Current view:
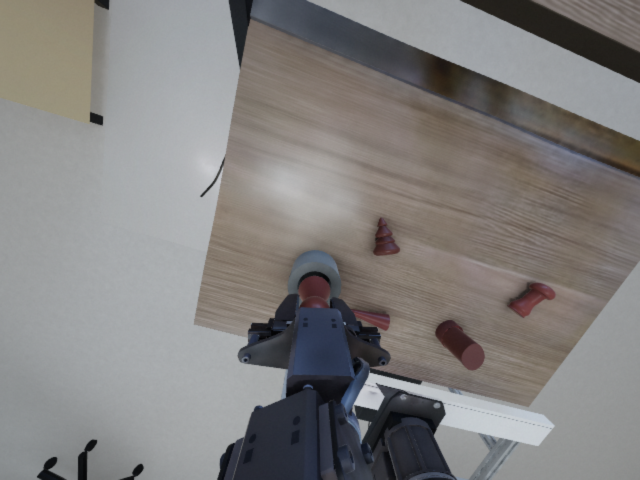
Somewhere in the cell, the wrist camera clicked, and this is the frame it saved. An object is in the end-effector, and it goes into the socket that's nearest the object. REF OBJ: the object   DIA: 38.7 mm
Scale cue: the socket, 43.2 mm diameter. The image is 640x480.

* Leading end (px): (314, 290)
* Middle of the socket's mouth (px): (314, 287)
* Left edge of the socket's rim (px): (297, 287)
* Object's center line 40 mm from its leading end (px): (314, 306)
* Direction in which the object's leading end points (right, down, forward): [-0.02, -0.16, 0.99]

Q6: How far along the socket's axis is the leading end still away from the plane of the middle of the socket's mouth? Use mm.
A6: Unclear from this far: about 0 to 12 mm. A closer look would settle it.
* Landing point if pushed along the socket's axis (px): (314, 287)
